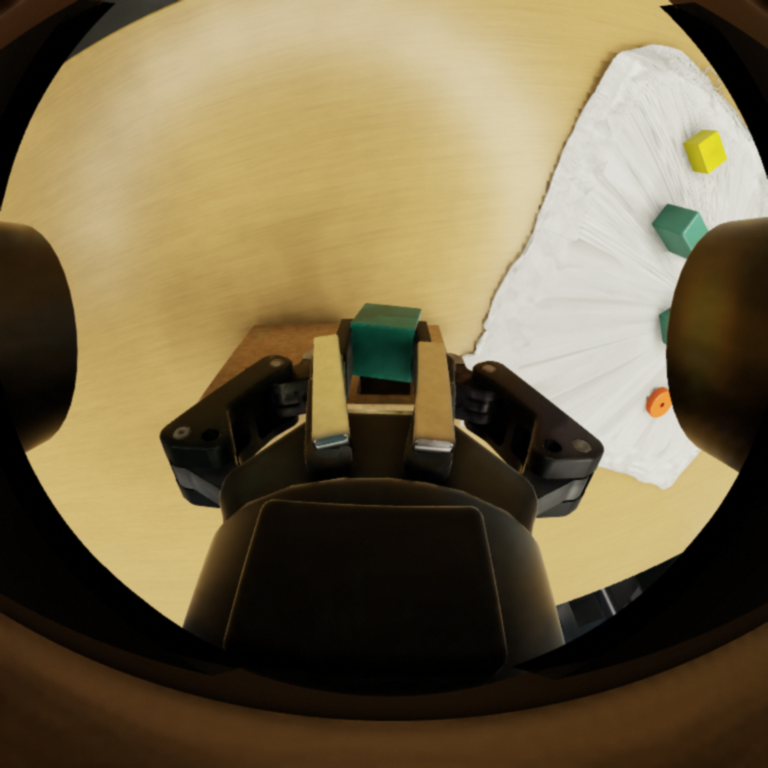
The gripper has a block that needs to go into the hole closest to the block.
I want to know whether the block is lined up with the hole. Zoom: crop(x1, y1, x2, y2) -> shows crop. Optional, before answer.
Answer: crop(290, 280, 480, 470)
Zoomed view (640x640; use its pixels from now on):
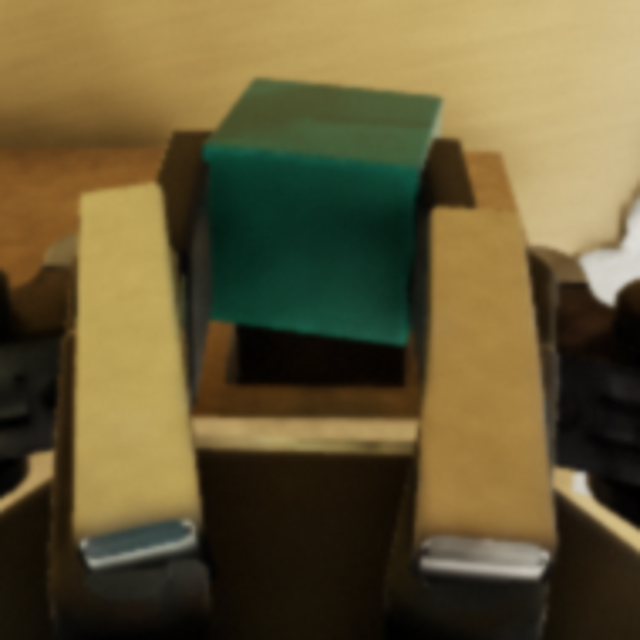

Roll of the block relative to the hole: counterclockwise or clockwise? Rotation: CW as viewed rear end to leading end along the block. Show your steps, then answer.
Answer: Across its leading end, its midline runs from (229, 276) to (419, 300)
Matched to the hole, that would run from (226, 285) to (420, 290)
So it's rolled about 12° clockwise
Final answer: clockwise

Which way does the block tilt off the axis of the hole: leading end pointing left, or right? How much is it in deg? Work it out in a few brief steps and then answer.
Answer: Leading end at (323, 288)
20 mm back along its center line: (327, 166)
If it were straight, that would be at (325, 164)
The difference has a component of 2.2 px right
At about 7.02 px/mm, that's 2.2 / 7.02 = 0.3 mm
Its rear end leans asin(0.3 / 20) = 1° that way, so its leading end points left
Final answer: 1° left

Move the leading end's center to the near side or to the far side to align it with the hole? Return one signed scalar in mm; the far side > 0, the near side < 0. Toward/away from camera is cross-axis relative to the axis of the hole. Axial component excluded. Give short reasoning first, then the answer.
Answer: Leading end at (323, 288), hole at (321, 339)
Gap along the axis ≈ 16.4 mm
Pushed straight in, it lands at (322, 381)
Its miss has a component of 41.1 px to the near side
Scale that way ≈ 3.26 px/mm
Offset = 41.1 / 3.26 = 12.6 mm
Final answer: 12.6

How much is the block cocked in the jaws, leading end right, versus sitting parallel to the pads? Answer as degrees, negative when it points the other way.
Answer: 0

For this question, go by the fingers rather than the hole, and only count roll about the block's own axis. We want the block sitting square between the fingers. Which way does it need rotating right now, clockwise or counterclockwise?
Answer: It needs rotating counterclockwise, by 11°.

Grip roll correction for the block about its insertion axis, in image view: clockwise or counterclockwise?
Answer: counterclockwise

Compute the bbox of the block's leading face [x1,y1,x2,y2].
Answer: [204, 236, 432, 348]

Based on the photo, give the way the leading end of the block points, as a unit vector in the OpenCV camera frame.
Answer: [-0.02, 0.84, 0.53]
